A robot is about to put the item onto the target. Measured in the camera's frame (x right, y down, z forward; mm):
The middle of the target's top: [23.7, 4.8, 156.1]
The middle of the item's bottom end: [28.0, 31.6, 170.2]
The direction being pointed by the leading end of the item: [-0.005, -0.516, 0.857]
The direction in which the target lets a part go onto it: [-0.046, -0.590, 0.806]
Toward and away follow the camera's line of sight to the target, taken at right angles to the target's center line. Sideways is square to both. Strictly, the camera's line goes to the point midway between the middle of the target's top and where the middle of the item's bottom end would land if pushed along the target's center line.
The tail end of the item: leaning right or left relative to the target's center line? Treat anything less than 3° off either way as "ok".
ok

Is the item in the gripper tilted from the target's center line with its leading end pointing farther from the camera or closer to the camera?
Farther

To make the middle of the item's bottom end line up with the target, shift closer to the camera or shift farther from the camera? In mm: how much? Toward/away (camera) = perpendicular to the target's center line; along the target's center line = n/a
30.0 mm closer
